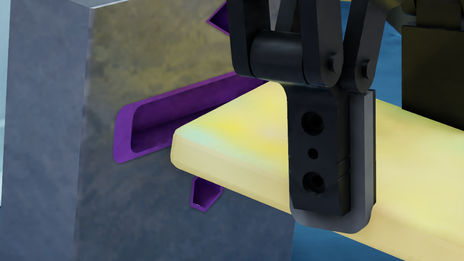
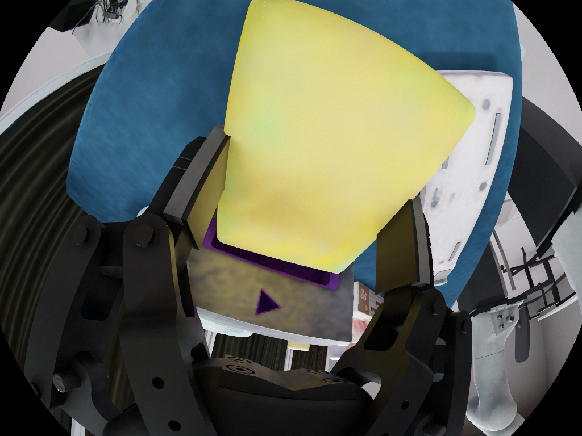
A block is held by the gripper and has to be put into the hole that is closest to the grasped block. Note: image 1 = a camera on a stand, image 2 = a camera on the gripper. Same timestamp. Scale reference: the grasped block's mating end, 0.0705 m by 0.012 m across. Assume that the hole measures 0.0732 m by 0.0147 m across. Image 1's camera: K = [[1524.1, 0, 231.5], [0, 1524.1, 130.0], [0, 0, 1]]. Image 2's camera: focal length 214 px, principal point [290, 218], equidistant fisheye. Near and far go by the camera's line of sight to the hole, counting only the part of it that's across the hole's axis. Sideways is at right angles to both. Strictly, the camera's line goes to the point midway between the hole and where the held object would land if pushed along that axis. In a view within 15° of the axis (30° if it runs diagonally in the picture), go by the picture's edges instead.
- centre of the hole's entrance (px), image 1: [216, 103]
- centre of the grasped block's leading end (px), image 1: [230, 112]
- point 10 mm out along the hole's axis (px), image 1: [242, 113]
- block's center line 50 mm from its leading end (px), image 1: [381, 169]
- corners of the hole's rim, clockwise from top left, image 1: [133, 107], [294, 56], [288, 99], [129, 155]
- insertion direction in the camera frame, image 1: [-0.76, -0.31, 0.57]
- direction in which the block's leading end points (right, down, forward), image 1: [-0.84, -0.33, 0.42]
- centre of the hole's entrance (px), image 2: [275, 257]
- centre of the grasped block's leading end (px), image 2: [281, 252]
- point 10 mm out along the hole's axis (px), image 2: [282, 250]
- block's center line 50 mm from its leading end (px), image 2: [315, 184]
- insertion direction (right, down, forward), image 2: [-0.43, 0.53, 0.73]
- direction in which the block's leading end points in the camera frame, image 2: [-0.29, 0.62, 0.73]
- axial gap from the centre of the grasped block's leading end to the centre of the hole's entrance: 6 mm
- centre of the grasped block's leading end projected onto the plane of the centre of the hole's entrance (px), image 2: [276, 256]
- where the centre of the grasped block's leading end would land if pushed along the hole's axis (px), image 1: [214, 106]
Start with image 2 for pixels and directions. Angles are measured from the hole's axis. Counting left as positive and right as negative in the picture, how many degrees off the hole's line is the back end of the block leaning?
9.3°
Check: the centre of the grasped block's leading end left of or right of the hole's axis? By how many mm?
0 mm
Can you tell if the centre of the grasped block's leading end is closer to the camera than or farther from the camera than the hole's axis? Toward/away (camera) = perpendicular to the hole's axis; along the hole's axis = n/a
farther
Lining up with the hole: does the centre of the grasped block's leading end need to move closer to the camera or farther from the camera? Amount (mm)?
closer, 1 mm
